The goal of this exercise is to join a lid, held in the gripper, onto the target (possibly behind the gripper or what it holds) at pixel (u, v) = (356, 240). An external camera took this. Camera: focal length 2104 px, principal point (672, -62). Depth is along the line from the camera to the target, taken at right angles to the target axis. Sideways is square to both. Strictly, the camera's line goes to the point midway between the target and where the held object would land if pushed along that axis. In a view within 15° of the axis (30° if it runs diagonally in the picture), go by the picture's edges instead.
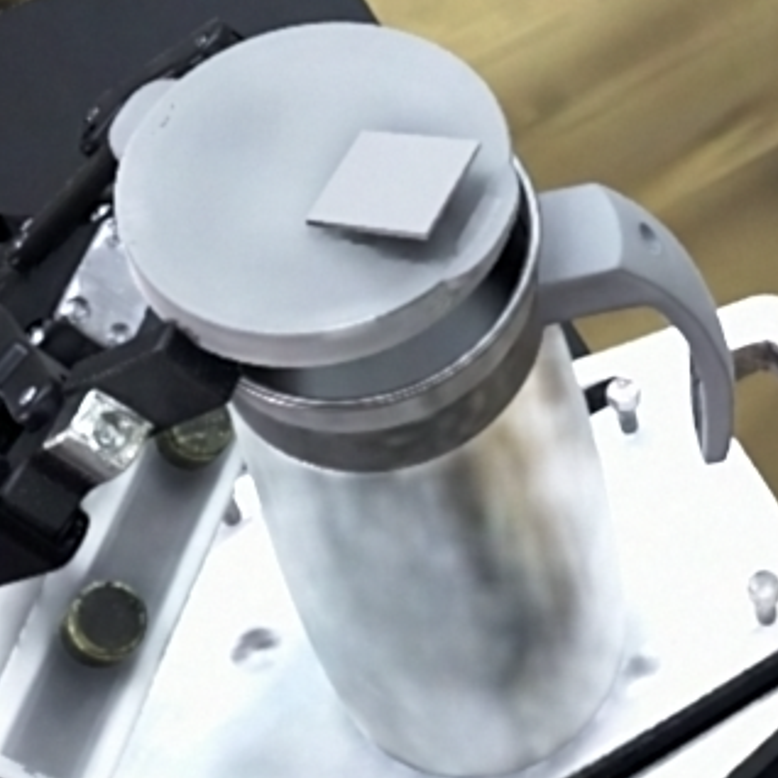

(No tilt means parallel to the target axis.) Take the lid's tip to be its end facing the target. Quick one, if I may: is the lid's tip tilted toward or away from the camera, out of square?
Toward
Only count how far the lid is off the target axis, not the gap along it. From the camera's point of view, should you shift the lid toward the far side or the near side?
The near side
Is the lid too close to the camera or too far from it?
Too far
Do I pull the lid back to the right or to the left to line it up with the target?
right
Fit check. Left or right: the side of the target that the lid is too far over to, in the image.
Left
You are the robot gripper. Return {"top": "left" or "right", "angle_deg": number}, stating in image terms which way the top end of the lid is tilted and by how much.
{"top": "right", "angle_deg": 3}
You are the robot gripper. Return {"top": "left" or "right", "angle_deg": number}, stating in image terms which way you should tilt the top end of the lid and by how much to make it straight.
{"top": "left", "angle_deg": 3}
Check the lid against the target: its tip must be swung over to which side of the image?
Right
